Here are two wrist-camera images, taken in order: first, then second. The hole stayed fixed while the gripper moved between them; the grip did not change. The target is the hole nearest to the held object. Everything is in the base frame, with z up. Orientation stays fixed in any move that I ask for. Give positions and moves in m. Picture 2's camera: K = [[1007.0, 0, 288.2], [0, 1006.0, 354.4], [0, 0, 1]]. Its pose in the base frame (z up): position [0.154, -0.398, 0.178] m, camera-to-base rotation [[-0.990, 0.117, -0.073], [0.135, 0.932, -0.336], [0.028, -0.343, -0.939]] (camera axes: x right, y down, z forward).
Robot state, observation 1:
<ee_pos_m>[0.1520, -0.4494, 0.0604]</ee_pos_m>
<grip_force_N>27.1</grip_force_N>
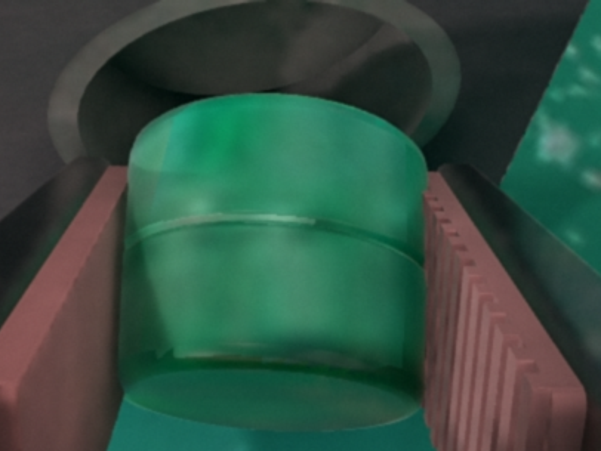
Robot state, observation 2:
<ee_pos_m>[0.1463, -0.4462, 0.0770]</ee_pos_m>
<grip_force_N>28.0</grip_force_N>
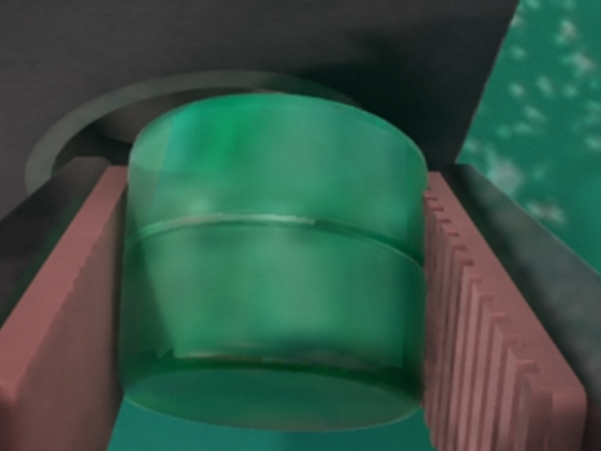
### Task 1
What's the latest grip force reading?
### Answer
28.0 N
